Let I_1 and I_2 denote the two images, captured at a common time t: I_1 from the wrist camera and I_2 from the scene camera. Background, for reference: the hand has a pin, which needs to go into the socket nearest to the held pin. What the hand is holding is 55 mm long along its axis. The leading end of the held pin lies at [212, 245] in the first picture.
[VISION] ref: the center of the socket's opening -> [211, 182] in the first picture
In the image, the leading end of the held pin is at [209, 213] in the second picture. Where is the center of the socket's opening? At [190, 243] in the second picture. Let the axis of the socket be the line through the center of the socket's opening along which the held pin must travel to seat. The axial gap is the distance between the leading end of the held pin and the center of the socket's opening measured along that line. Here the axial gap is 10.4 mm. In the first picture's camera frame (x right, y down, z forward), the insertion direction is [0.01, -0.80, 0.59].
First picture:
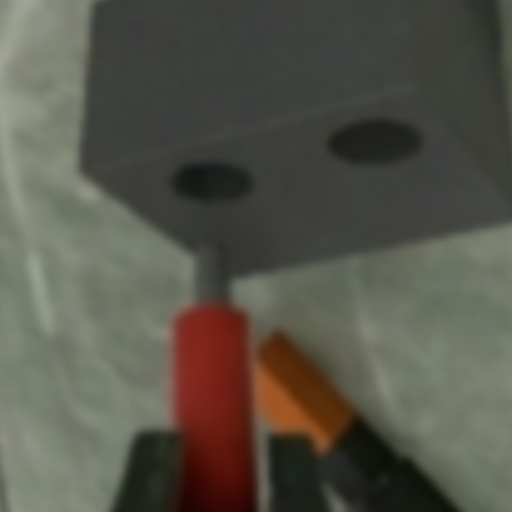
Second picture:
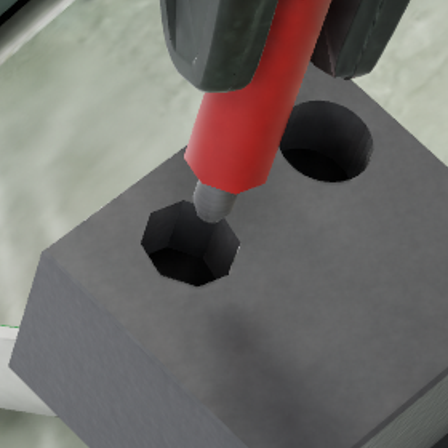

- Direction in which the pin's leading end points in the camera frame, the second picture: [-0.13, 0.59, 0.80]
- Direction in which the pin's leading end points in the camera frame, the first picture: [-0.01, -0.76, 0.65]
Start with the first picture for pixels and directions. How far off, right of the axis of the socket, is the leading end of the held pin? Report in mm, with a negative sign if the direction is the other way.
0.2
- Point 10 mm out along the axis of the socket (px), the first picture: [210, 238]
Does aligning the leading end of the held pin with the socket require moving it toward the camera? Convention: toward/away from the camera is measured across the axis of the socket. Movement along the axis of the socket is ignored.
Yes
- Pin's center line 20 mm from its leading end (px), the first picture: [213, 365]
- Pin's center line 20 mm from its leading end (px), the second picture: [238, 128]
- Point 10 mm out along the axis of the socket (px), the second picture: [204, 206]
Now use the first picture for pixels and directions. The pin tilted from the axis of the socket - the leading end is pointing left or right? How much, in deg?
1 degree left
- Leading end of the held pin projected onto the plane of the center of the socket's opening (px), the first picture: [212, 186]
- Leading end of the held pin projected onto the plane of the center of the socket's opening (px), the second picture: [195, 251]
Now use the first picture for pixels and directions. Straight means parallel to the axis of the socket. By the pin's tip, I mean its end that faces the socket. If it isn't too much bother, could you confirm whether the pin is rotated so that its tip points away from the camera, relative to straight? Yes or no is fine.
Yes
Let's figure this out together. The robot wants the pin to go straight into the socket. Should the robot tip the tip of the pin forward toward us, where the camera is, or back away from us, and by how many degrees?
Forward toward us, 4 degrees.
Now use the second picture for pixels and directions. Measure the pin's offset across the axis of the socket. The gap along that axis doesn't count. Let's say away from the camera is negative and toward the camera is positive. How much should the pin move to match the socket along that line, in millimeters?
-1.1 mm
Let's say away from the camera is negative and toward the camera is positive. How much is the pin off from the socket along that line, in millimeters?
+1.1 mm
